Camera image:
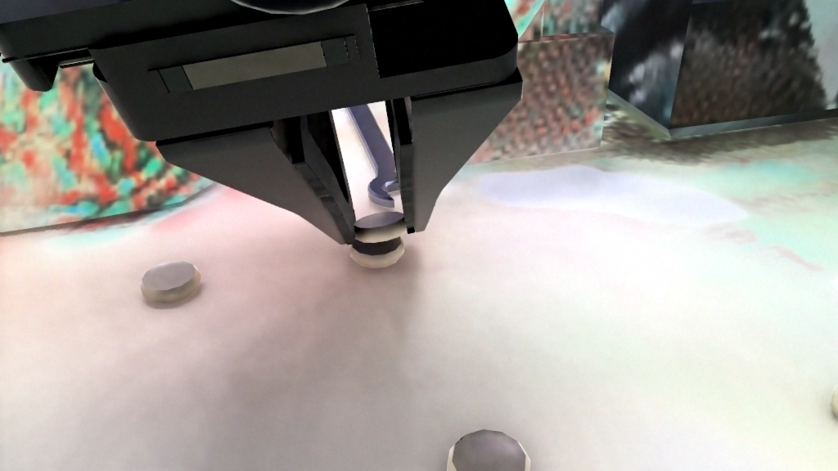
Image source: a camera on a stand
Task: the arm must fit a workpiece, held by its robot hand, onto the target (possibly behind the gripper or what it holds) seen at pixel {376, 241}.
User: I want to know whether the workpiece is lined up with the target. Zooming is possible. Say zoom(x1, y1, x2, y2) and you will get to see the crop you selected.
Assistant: zoom(310, 190, 420, 300)
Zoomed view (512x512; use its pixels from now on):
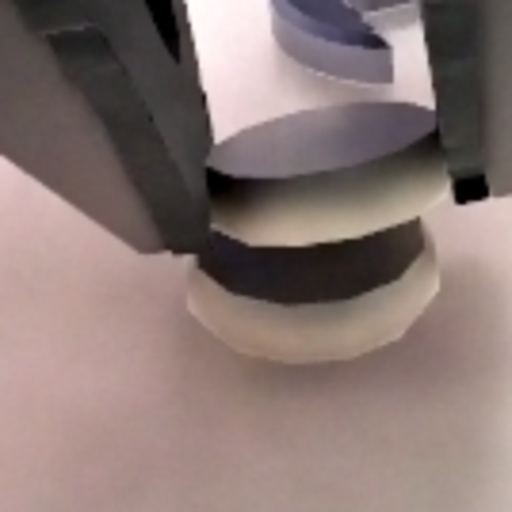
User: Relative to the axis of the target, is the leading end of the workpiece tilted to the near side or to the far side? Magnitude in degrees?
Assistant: 14° to the near side
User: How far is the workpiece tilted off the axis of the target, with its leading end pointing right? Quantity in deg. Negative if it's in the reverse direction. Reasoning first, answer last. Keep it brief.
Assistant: Leading end at [335, 206]
10 mm back along its center line: [305, 53]
If it were straight, that would be at [326, 66]
The difference has a component of 20.0 px left
At about 16.51 px/mm, that's 20.0 / 16.51 = 1.2 mm
Its top leans asin(1.2 / 10) = 7° that way, so its leading end points right
So: 7
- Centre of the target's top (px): [309, 241]
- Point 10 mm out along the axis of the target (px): [300, 104]
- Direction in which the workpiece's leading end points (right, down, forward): [0.16, 0.94, 0.30]
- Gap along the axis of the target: 3.6 mm
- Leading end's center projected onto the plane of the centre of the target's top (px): [338, 254]
